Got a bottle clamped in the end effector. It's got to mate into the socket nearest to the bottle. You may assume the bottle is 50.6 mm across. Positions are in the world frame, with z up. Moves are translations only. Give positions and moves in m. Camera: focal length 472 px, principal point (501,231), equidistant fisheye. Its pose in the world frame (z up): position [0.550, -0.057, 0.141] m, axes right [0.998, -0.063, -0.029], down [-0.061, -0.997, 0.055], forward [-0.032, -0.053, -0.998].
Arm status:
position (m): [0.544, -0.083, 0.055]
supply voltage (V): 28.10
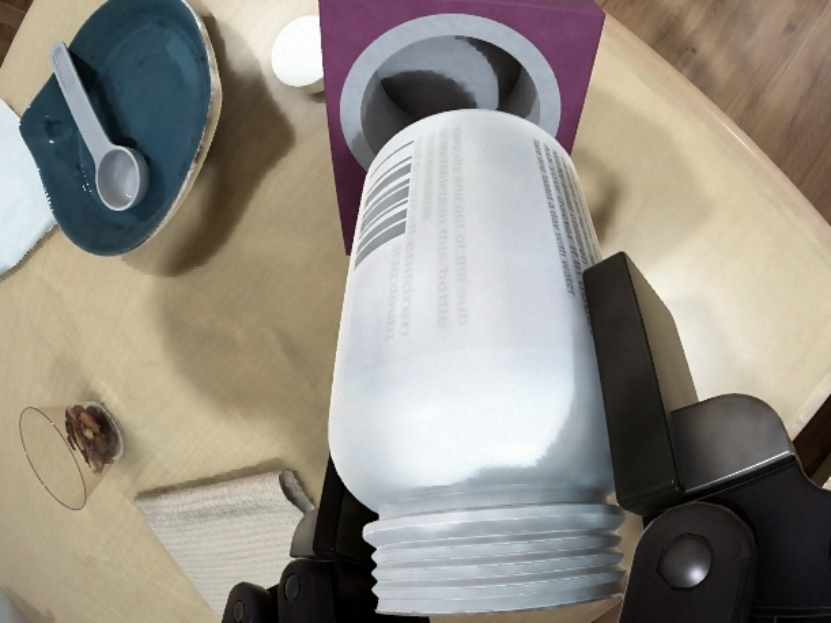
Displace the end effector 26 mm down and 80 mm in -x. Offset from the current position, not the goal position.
[-0.080, 0.000, -0.026]
